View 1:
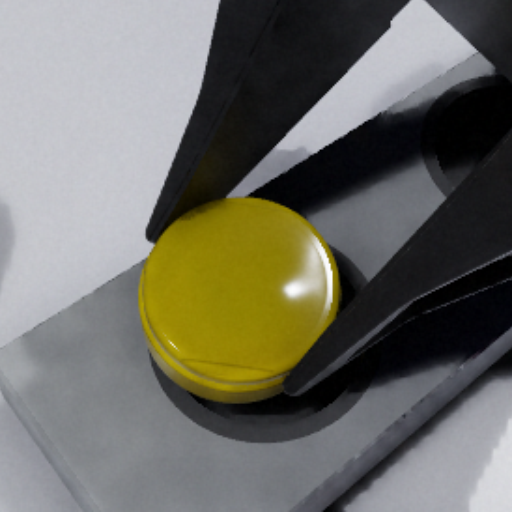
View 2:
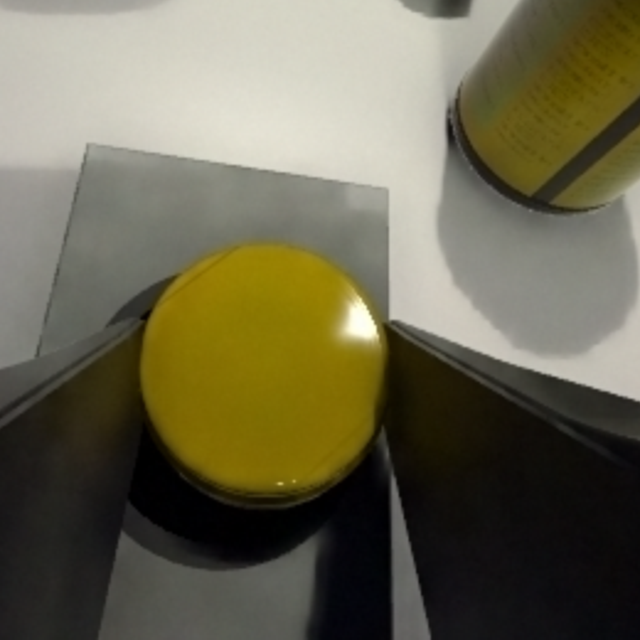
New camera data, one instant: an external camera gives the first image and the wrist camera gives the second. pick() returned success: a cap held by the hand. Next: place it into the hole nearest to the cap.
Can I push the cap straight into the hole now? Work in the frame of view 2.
No. Tilt the cap's back end 8° right and 2° down in the image, pivoting on its bottom. Shift the cap 6.1 mm left and 3.1 mm down in the image. Then slide it straight in.
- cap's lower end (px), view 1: (238, 309)
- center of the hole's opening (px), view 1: (267, 327)
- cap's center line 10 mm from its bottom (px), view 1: (242, 292)
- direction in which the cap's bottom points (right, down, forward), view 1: [-0.22, 0.49, 0.85]
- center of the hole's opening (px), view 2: (224, 403)
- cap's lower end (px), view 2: (262, 382)
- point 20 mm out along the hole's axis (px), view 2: (239, 377)
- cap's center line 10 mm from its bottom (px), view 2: (264, 365)
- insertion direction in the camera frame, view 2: [-0.16, 0.49, 0.86]
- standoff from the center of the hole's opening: 4.0 mm
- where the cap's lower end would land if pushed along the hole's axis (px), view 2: (259, 387)
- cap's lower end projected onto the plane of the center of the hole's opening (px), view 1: (237, 317)
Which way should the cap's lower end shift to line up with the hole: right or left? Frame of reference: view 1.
right
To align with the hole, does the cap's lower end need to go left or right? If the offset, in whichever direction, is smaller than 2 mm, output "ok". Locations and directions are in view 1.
right
